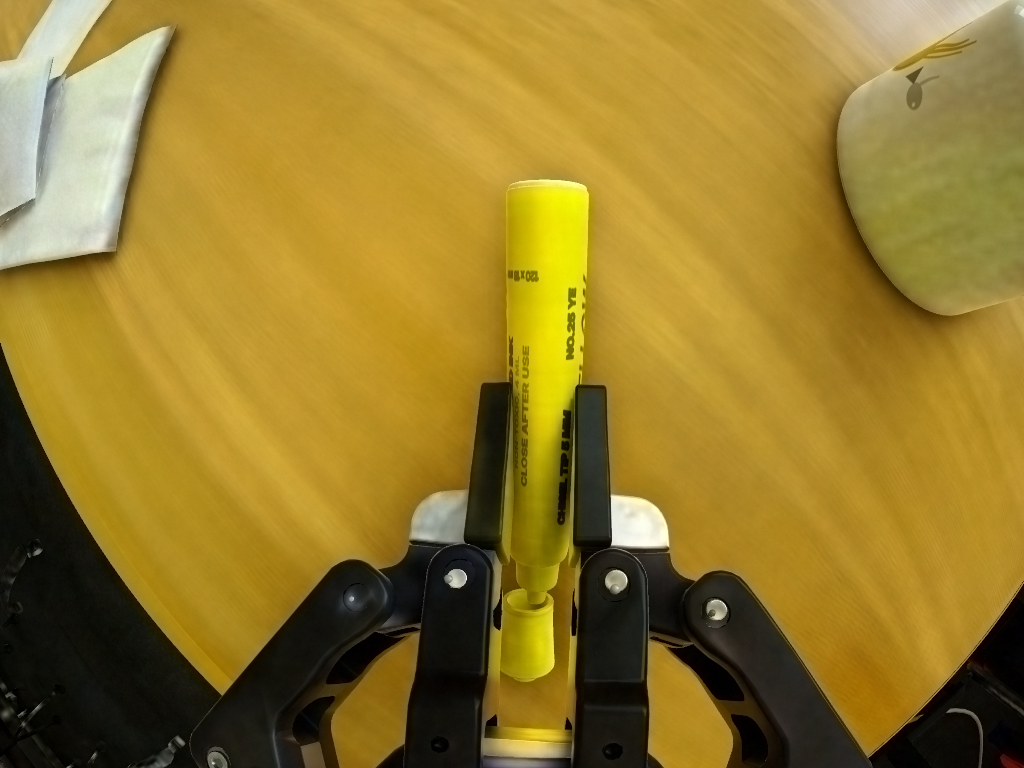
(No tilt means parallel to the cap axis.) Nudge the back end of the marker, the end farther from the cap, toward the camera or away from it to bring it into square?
Away from it

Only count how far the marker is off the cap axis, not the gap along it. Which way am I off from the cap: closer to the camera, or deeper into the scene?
Closer to the camera.

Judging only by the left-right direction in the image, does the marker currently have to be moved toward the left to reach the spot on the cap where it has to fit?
Yes

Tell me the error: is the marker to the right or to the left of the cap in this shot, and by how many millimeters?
To the right, 2.3 millimeters

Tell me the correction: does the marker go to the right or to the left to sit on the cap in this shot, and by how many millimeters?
To the left, 2.3 millimeters
